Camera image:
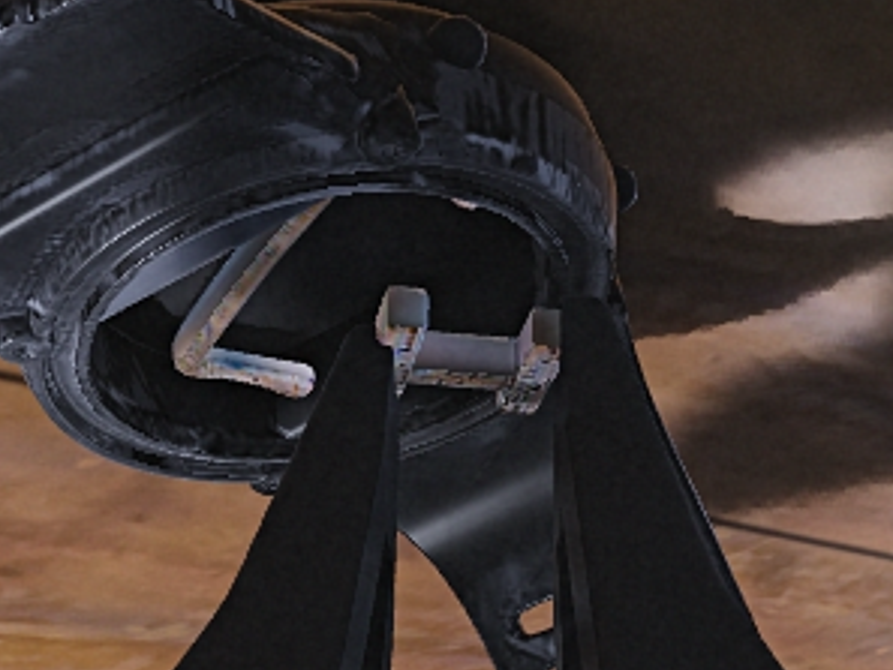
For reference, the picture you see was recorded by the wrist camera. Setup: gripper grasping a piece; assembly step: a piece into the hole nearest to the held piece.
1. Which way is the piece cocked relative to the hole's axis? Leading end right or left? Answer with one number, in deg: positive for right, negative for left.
13
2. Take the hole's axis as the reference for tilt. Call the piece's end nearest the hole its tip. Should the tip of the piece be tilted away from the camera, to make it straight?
Yes
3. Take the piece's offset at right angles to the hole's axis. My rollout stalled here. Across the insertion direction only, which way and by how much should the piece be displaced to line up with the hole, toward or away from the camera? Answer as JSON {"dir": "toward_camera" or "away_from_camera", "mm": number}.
{"dir": "away_from_camera", "mm": 1}
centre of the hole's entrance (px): (327, 335)
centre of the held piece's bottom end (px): (465, 331)
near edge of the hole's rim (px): (289, 203)
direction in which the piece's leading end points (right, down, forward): [0.01, -0.87, 0.49]
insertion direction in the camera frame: [-0.22, -0.80, 0.55]
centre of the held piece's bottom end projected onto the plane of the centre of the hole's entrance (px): (456, 298)
